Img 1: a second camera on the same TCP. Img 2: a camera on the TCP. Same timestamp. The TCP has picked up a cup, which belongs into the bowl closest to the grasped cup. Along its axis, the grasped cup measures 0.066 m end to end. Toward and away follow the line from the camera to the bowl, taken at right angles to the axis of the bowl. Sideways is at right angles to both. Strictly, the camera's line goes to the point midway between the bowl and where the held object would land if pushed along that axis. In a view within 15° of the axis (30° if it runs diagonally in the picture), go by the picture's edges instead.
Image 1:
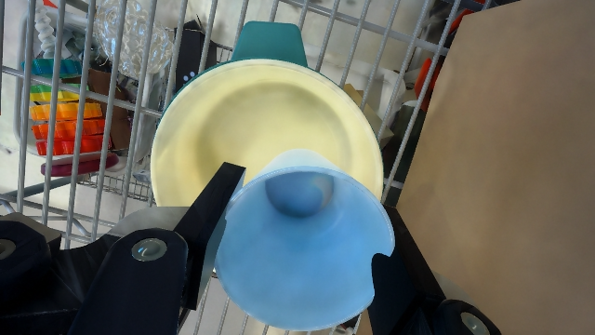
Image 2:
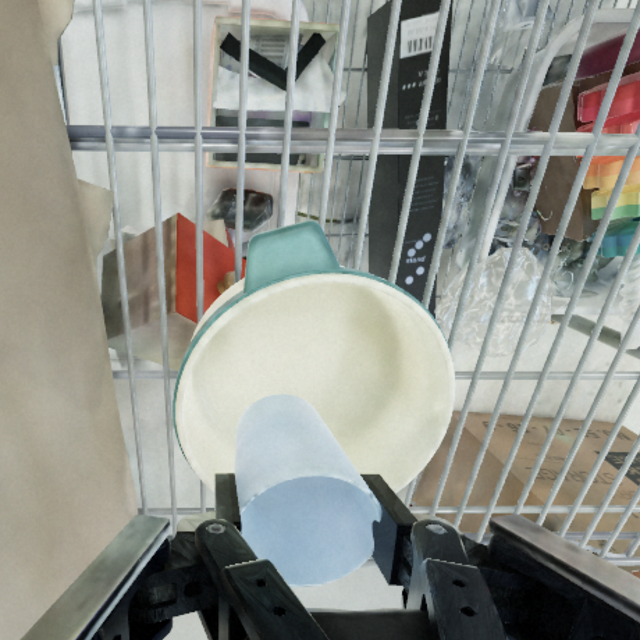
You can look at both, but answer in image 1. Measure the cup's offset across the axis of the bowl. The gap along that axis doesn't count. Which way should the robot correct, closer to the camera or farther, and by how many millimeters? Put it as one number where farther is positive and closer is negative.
+3 mm
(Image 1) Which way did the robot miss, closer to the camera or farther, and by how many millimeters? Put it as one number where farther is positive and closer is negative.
-3 mm
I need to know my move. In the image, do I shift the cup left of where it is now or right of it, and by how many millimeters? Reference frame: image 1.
Left of it, 17 mm
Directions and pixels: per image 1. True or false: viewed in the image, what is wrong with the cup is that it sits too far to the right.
True
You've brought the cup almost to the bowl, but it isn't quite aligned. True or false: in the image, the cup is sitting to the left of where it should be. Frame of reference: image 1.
False
